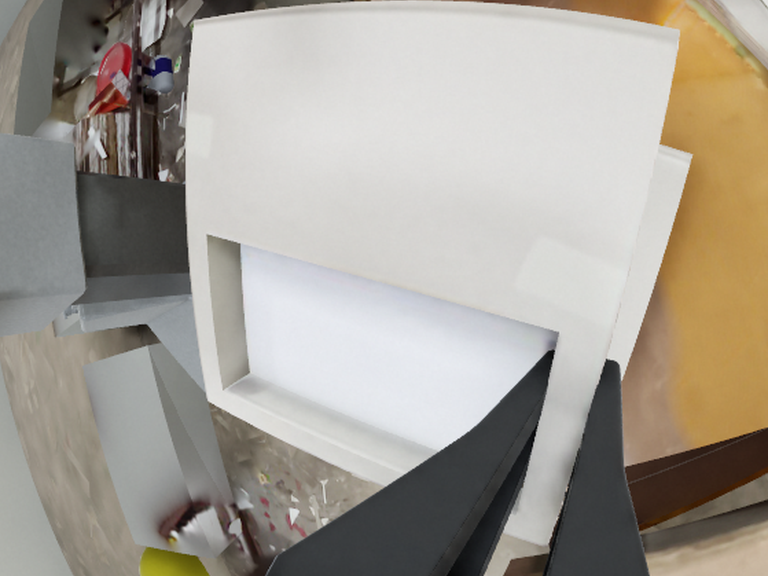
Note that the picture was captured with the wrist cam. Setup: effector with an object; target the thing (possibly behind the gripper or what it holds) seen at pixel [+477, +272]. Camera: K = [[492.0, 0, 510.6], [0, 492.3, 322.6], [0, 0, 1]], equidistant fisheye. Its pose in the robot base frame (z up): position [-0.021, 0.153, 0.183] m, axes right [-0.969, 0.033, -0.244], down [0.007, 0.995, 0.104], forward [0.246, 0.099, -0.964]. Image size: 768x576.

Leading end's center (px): [387, 253]
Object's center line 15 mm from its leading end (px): [354, 269]
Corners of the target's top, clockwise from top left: [384, 83], [693, 153], [583, 485], [310, 373]
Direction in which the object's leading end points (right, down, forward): [0.30, -0.36, 0.88]
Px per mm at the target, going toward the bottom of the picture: 2.9
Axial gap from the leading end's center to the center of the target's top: 51.5 mm
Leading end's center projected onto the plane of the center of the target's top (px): [457, 257]
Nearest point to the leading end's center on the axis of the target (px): [413, 274]
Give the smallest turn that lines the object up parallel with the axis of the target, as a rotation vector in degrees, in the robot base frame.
[15, -5, 0]
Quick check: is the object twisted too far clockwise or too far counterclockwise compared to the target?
counterclockwise
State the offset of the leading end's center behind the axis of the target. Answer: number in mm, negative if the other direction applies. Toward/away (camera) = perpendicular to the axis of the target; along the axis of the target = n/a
7.6
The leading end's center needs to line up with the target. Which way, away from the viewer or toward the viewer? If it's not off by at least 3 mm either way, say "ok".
Toward
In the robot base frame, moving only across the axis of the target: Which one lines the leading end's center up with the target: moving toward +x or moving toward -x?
-x
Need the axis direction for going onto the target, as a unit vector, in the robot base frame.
[0.00, 0.00, -1.00]
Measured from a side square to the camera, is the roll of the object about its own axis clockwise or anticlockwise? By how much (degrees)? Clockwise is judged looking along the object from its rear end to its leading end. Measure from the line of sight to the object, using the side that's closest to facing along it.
Clockwise, 33°
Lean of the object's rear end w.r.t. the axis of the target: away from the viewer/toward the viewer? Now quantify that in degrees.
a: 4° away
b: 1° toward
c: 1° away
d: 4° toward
a
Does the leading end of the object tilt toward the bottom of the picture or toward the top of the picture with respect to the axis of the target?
Up
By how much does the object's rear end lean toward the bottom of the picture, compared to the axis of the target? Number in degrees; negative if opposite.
15
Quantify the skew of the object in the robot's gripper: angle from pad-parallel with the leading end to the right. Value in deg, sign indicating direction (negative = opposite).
0
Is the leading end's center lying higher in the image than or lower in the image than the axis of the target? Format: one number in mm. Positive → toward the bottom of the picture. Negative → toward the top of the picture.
-5.3
